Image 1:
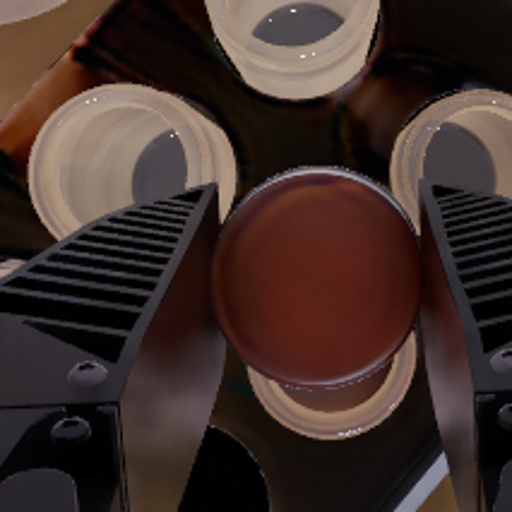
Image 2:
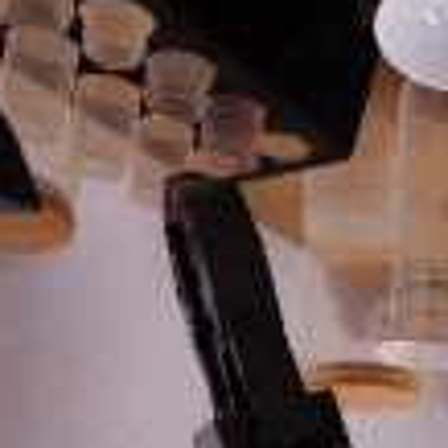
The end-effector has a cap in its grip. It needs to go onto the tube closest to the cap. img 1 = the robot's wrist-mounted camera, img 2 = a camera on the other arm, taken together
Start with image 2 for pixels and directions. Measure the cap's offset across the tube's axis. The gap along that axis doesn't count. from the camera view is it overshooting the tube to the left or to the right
to the left
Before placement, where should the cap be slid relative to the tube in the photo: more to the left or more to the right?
It should be slid more to the right.
